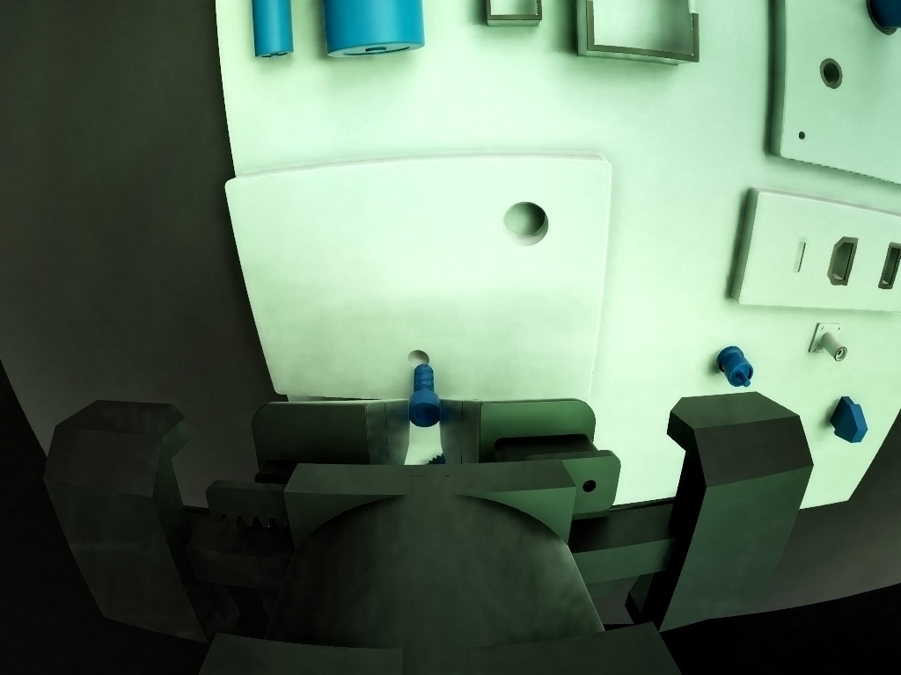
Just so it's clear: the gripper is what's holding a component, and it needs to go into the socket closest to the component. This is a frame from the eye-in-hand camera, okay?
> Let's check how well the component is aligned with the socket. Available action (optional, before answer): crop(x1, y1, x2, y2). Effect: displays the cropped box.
crop(390, 330, 490, 430)
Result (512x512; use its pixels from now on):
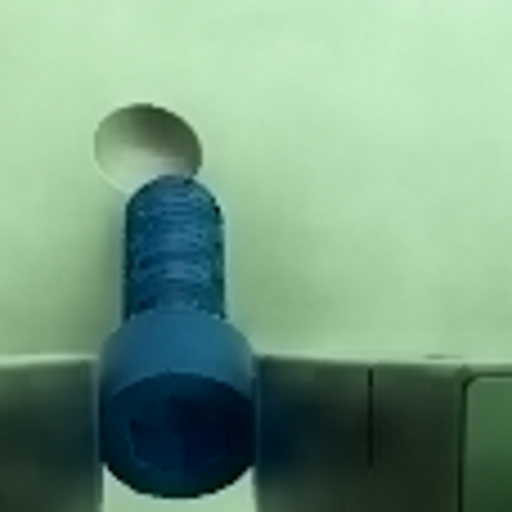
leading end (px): (173, 216)
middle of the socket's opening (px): (146, 152)
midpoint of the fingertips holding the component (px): (190, 402)
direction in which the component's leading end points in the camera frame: [-0.06, -0.51, 0.86]
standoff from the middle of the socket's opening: 2.5 mm
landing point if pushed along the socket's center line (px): (178, 199)
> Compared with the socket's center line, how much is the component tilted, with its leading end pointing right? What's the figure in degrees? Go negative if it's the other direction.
-10
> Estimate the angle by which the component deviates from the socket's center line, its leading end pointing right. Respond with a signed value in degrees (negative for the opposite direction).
-10
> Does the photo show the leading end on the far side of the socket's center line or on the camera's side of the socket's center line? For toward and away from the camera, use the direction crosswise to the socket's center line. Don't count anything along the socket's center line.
far side
